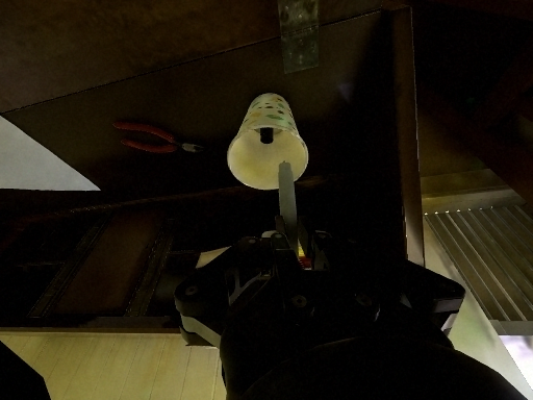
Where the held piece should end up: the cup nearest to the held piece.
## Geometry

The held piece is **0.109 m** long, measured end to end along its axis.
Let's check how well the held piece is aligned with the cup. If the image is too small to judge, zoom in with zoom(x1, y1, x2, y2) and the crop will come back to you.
zoom(190, 70, 390, 270)
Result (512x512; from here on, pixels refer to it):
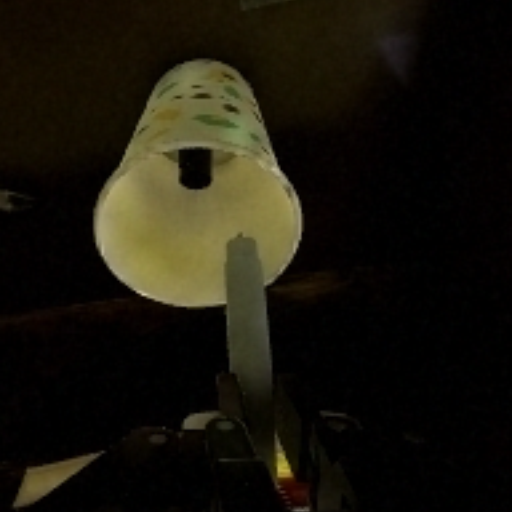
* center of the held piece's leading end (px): (240, 233)
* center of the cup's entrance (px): (197, 238)
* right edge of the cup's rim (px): (295, 235)
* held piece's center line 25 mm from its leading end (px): (244, 284)
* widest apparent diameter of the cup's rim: 195 px
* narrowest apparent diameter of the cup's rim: 154 px
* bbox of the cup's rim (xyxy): [100, 148, 295, 302]
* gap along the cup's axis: 0.1 mm
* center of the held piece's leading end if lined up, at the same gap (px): (197, 238)
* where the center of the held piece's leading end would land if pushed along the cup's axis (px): (240, 233)

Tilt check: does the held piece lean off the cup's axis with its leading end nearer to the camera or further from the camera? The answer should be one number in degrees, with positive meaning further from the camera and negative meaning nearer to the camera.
-14.4

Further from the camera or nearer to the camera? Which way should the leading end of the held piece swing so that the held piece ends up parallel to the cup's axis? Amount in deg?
further, 14.4°

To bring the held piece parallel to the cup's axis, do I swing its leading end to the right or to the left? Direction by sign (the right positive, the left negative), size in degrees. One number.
1.2
